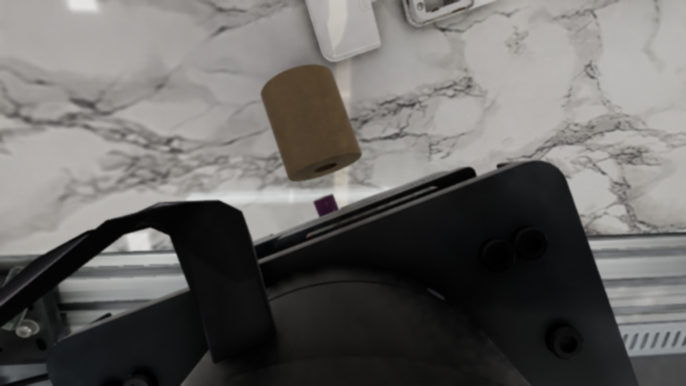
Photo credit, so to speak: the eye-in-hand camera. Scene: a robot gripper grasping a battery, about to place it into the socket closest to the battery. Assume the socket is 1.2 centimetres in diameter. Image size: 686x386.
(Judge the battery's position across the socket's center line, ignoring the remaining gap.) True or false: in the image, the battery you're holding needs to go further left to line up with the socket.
False
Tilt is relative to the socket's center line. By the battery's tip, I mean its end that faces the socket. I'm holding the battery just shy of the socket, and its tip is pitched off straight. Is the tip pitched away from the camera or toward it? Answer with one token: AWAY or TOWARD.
TOWARD
